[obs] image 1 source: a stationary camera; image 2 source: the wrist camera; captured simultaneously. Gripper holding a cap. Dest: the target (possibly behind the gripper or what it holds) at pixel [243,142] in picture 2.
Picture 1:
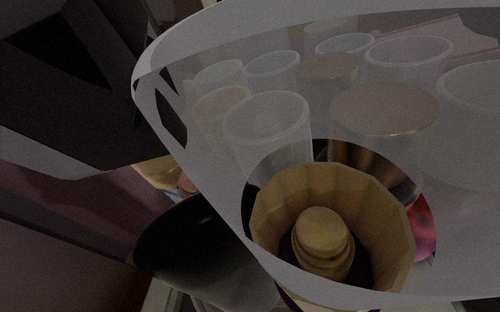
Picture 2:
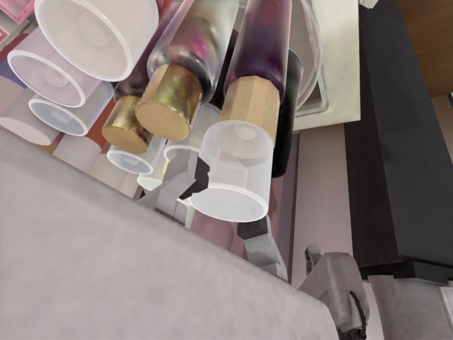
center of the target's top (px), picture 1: [320, 216]
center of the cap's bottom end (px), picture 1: [323, 199]
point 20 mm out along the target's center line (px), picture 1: [319, 174]
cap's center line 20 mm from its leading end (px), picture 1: [331, 153]
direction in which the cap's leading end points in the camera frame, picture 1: [0.21, 0.64, 0.74]
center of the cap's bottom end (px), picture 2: [237, 146]
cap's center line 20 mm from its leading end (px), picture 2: [233, 169]
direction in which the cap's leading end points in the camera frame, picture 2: [0.18, -0.82, 0.54]
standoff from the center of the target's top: 4 mm
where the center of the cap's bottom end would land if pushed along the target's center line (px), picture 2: [238, 141]
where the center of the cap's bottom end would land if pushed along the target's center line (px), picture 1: [323, 205]

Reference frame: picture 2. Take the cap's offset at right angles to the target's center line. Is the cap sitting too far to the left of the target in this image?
Yes

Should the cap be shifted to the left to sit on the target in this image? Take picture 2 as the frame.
No

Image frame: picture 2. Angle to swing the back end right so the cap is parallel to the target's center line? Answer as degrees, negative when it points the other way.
-1

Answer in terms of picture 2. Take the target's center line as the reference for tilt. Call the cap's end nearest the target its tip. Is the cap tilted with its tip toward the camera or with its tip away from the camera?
It's tilted 5° with its tip away from the camera.

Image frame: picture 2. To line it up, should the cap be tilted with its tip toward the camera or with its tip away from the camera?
Tilt it 5° with its tip toward the camera.
